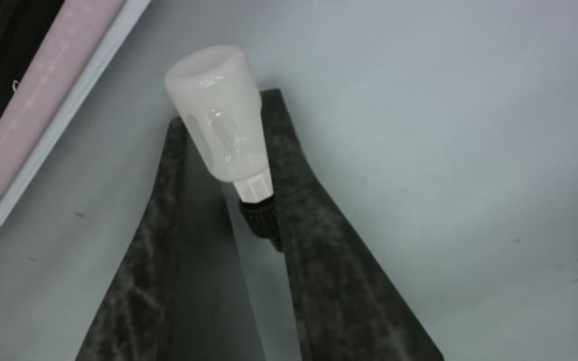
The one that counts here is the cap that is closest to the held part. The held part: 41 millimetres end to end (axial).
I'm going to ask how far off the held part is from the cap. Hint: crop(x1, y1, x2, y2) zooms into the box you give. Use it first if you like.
crop(160, 80, 370, 290)
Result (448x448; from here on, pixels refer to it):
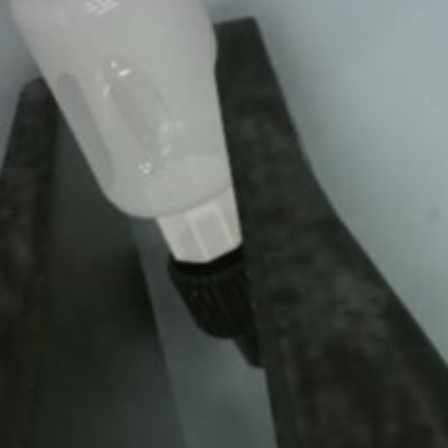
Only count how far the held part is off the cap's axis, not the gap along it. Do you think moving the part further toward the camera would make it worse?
Yes
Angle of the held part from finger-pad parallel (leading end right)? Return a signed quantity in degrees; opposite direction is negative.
0
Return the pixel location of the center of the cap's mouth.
(215,245)
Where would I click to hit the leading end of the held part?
(209,232)
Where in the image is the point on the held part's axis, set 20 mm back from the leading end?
(156,114)
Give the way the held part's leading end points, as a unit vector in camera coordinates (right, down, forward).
[0.29, 0.75, 0.59]
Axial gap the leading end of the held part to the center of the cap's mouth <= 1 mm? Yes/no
No
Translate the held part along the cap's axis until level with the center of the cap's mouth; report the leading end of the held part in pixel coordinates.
(225,267)
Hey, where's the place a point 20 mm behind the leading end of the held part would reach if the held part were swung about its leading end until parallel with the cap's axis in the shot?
(152,112)
